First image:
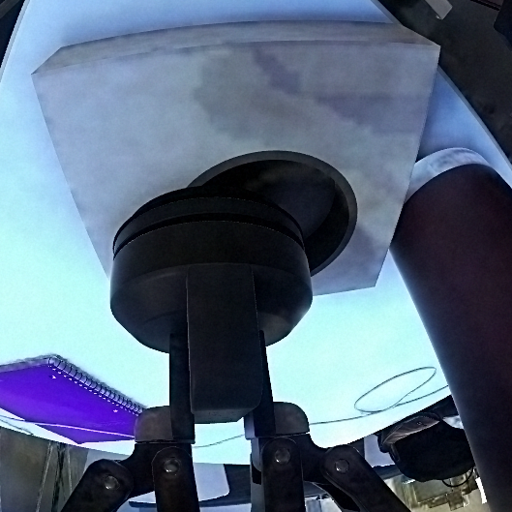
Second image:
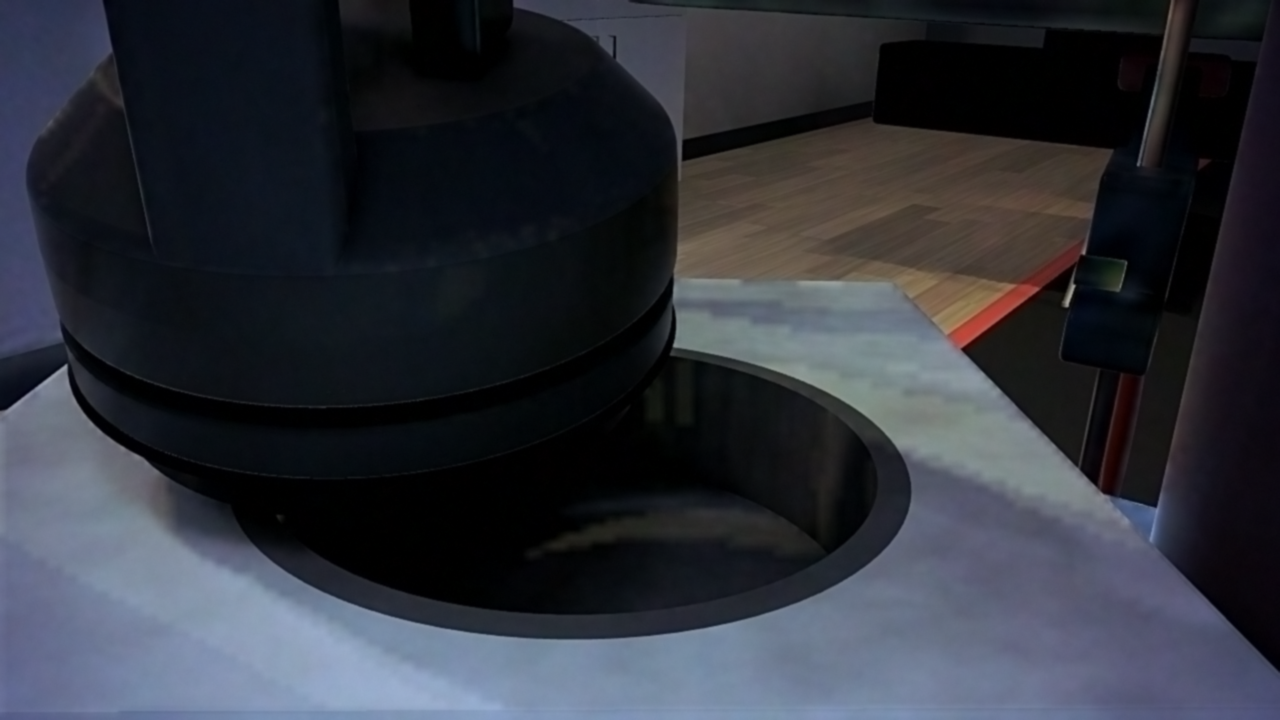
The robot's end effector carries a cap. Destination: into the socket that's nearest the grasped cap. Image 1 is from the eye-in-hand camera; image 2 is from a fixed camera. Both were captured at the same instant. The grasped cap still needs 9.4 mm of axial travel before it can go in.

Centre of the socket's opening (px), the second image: (576, 446)
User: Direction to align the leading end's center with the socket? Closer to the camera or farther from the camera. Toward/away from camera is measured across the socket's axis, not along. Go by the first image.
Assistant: Farther
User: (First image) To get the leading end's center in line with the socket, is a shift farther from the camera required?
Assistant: Yes
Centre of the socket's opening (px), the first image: (265, 233)
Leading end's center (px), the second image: (392, 357)
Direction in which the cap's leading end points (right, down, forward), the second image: [-0.03, 0.85, 0.52]
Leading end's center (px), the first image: (207, 241)
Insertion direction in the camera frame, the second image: [-0.03, 0.94, 0.34]
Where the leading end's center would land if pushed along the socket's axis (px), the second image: (395, 419)
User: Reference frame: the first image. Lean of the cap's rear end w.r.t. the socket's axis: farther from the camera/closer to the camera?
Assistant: Farther
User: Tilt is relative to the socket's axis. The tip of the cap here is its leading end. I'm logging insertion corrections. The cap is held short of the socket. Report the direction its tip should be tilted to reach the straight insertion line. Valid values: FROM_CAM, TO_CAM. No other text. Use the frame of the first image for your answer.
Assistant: FROM_CAM
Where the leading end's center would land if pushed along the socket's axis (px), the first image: (207, 225)
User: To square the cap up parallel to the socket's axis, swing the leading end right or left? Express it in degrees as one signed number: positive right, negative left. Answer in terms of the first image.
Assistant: -1.1
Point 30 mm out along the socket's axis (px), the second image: (580, 229)
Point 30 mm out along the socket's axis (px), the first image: (276, 285)
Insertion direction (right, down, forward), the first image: [-0.09, -0.66, 0.75]
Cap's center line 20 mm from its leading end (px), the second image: (378, 224)
